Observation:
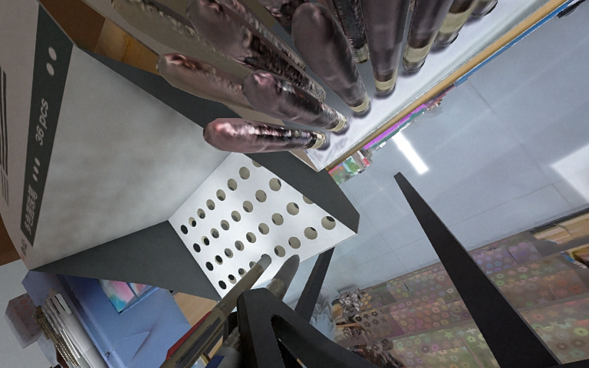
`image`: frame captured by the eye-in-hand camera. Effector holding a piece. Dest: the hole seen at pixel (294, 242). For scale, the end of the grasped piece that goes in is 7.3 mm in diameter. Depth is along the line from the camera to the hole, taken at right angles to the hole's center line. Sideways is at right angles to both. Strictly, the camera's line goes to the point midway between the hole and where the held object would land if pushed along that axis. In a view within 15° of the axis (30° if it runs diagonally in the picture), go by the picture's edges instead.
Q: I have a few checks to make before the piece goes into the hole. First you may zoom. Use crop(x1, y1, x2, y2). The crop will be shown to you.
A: crop(260, 200, 360, 300)
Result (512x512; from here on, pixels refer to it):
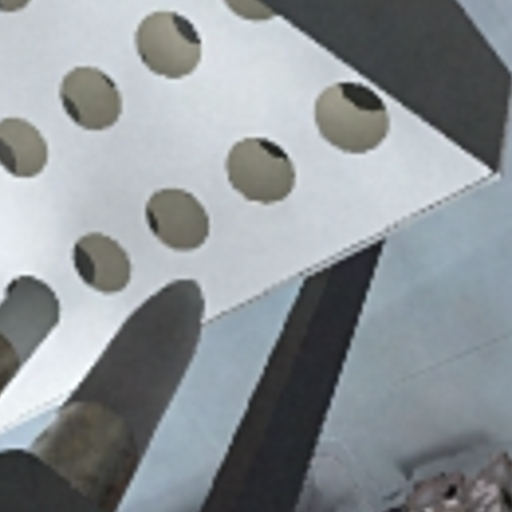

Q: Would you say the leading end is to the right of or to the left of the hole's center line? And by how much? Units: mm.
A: right, 8.2 mm

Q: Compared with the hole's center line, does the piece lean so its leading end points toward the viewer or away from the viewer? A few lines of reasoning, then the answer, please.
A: If it were straight, the piece would be seen about 39° from end-on
It's seen about 24° from end-on
Its back end leans 39 - 24 = 15° toward the viewer, so its leading end points away from the viewer
Final answer: away

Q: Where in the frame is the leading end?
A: (192, 286)

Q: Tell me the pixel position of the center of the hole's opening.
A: (177, 219)

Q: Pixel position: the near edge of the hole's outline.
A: (193, 195)

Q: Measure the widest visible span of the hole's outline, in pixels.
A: 71 px

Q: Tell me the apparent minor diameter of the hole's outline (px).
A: 57 px

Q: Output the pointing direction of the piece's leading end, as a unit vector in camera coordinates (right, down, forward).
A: [0.24, 0.00, 0.97]

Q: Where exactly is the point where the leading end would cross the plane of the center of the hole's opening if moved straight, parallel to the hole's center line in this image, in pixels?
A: (216, 248)
